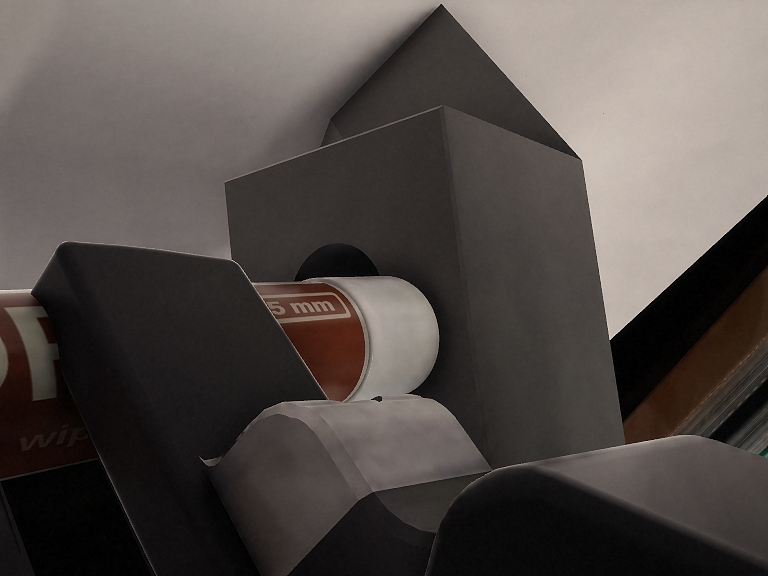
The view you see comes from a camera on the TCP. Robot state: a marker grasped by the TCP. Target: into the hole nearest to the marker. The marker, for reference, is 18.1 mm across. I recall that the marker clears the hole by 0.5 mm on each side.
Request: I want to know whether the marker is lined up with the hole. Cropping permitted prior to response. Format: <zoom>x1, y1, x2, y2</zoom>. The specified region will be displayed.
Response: <zoom>240, 140, 590, 490</zoom>
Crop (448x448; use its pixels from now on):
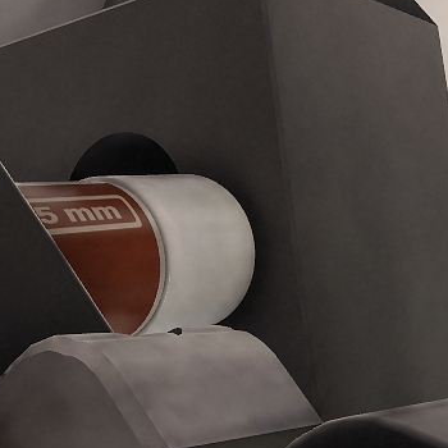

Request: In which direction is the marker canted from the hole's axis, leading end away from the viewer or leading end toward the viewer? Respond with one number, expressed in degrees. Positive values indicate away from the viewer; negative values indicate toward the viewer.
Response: 1.4

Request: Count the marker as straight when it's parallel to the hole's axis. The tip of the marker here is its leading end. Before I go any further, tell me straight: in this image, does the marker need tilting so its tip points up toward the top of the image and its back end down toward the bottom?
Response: No

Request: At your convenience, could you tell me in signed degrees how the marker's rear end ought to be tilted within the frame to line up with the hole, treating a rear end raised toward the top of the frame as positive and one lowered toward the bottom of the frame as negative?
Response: +4.0°

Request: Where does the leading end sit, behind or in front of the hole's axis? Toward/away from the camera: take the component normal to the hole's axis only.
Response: In front

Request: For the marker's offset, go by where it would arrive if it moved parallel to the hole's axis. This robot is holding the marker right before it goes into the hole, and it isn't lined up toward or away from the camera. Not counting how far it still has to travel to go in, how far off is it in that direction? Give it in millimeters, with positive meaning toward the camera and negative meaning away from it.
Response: +11.3 mm

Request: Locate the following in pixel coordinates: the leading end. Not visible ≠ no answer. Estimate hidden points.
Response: (190, 251)

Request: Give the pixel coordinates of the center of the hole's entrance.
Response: (122, 208)

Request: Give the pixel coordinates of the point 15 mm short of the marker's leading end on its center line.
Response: (111, 260)

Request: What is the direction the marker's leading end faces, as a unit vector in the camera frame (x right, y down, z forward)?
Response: [0.56, -0.02, 0.82]

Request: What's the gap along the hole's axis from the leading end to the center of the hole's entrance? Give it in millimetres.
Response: 1.1 mm

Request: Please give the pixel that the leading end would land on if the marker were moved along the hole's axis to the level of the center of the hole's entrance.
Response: (195, 251)
